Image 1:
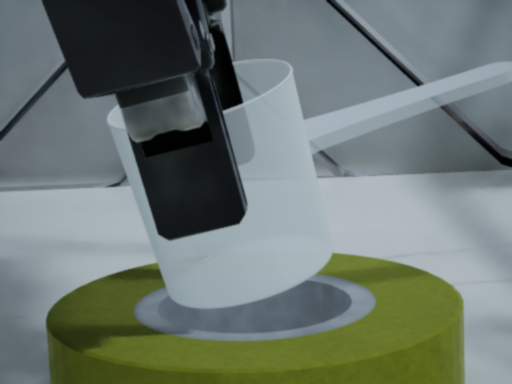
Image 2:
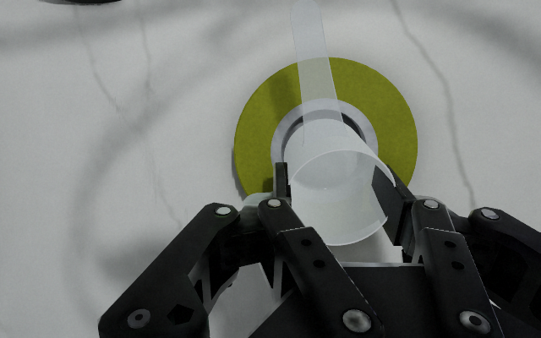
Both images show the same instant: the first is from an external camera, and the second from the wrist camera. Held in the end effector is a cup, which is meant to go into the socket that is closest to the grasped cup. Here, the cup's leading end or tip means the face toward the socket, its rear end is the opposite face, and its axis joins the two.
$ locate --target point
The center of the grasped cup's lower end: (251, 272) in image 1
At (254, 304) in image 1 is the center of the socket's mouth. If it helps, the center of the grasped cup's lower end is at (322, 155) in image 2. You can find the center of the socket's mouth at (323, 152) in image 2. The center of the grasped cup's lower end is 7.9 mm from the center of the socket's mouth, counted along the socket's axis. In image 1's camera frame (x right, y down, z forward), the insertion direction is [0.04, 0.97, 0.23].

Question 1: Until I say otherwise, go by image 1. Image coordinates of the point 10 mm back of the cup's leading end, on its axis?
(241, 236)
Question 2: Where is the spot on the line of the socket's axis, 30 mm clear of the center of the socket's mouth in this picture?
(249, 188)
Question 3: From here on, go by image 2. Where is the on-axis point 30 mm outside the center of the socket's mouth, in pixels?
(328, 163)
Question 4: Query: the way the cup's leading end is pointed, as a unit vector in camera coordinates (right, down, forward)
[-0.01, -0.43, 0.90]
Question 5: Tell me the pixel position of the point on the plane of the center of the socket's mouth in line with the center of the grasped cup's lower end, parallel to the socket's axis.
(321, 153)
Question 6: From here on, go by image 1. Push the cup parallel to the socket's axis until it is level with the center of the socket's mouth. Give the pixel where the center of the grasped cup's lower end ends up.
(252, 302)
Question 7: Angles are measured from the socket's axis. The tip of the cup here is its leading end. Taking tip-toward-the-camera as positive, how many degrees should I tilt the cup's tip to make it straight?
5 degrees
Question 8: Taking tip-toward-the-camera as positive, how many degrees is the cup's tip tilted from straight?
-5 degrees
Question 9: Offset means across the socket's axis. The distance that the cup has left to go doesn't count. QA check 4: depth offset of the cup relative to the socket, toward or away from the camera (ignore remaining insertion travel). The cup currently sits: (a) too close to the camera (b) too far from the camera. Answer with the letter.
b
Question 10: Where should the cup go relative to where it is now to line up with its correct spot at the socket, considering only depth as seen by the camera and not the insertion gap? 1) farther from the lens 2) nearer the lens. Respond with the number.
2
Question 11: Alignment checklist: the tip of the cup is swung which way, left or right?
right
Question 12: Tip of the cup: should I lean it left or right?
Left.
